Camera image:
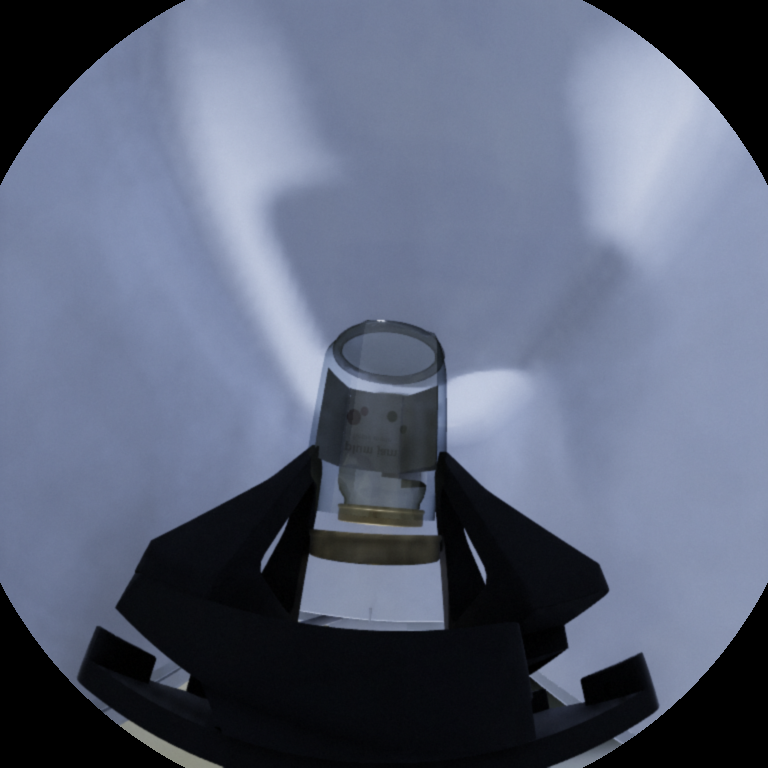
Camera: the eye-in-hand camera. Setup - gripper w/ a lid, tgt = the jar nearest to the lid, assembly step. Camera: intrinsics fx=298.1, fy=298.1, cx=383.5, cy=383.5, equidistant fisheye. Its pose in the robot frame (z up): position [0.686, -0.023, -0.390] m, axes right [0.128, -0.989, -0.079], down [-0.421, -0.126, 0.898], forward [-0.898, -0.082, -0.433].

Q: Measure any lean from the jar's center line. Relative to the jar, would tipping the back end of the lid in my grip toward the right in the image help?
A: No
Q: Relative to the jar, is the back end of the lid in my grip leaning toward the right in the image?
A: Yes
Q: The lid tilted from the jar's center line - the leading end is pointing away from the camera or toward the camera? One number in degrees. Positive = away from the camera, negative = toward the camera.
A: 4
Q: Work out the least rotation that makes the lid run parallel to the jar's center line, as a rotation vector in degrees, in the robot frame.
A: [-2, -4, 0]
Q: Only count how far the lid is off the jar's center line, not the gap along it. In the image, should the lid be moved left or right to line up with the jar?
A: Left
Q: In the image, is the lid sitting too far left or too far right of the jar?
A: Right
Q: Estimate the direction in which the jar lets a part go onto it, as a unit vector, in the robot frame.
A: [0.00, 0.00, -1.00]
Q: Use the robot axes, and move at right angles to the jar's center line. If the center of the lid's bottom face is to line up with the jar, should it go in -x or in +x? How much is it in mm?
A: Hard to tell from this view: somewhere between 6.0 mm -x and 9.0 mm +x. I'd look again from closer, or from another side.
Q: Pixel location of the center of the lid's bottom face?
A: (375, 534)
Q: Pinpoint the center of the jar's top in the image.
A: (374, 517)
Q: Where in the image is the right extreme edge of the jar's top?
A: (434, 520)
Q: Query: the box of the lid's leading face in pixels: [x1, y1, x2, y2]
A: [309, 528, 442, 535]
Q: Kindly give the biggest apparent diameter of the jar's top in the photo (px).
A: 120
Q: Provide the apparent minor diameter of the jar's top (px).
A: 2
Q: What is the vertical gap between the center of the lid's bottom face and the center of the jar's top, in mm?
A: 6.4
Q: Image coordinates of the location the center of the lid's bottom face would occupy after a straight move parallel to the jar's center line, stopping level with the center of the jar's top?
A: (376, 517)
